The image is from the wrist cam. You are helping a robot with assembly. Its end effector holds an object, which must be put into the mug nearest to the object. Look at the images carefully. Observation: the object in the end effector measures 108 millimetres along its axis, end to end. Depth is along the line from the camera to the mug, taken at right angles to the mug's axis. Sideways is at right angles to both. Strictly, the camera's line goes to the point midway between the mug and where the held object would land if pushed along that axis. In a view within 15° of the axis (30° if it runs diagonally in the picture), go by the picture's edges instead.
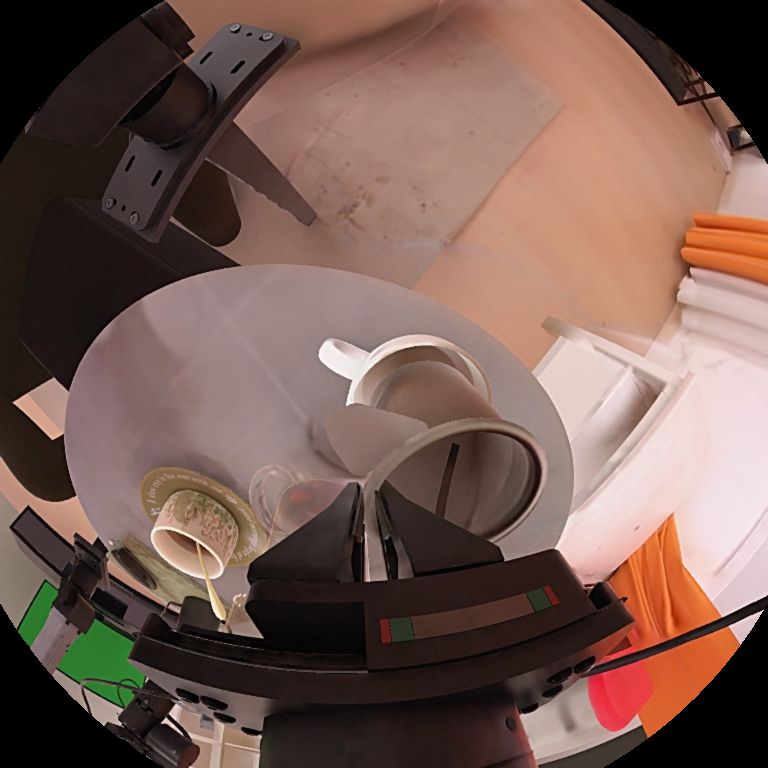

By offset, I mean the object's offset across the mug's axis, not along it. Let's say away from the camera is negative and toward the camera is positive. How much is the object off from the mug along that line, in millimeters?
+4.3 mm
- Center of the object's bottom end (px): (422, 412)
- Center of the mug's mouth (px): (422, 415)
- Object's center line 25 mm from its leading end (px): (431, 432)
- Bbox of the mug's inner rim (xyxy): [350, 345, 488, 472]
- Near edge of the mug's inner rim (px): (395, 351)
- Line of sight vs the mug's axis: 31 degrees
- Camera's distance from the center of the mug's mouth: 20.4 cm
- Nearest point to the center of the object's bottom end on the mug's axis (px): (423, 418)
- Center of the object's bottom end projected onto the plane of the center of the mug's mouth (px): (421, 410)
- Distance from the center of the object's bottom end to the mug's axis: 0.0044 m
